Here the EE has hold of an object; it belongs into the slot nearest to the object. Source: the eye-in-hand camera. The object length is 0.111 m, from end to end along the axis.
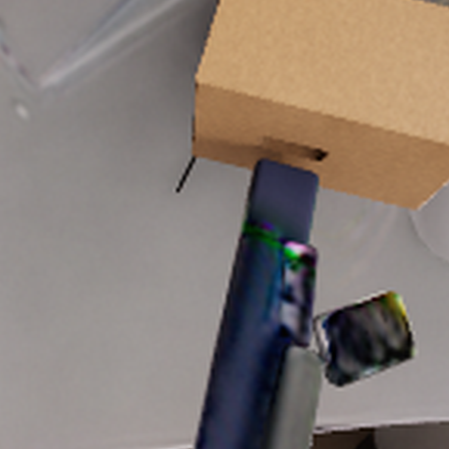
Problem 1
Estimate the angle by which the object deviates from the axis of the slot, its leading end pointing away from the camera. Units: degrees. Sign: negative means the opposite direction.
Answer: 3
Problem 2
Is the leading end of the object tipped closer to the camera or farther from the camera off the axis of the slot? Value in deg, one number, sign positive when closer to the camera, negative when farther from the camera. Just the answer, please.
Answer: -3
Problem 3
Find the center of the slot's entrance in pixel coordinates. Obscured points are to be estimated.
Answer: (291, 148)
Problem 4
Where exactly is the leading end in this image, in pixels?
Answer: (287, 167)
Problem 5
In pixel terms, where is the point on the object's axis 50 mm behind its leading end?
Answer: (231, 440)
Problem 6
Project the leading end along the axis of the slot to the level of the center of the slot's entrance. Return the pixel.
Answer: (290, 154)
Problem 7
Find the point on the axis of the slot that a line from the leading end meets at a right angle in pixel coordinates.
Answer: (289, 162)
